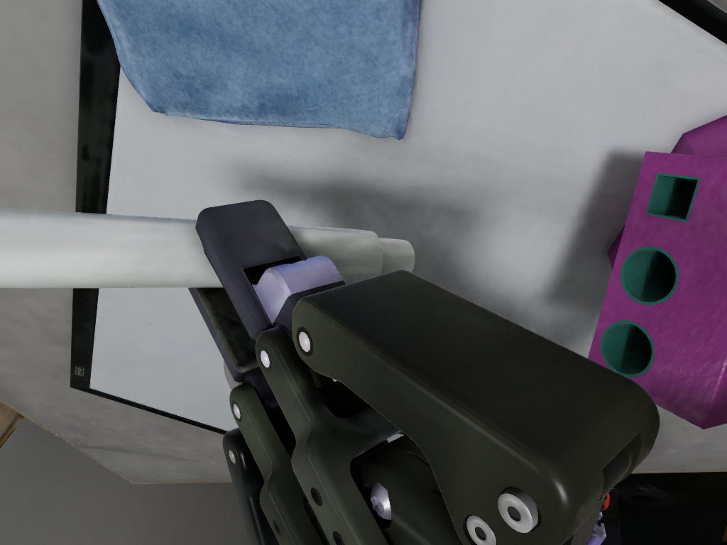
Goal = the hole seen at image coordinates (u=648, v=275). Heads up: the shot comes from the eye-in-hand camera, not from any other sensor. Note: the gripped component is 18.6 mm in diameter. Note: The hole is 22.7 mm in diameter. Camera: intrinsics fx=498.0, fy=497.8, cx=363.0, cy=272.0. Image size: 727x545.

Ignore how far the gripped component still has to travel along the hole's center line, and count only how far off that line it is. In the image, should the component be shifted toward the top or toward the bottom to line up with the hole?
Toward the bottom
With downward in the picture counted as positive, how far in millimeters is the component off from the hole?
-4.0 mm
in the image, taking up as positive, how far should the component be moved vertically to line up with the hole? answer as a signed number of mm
-4.0 mm
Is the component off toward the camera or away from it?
away
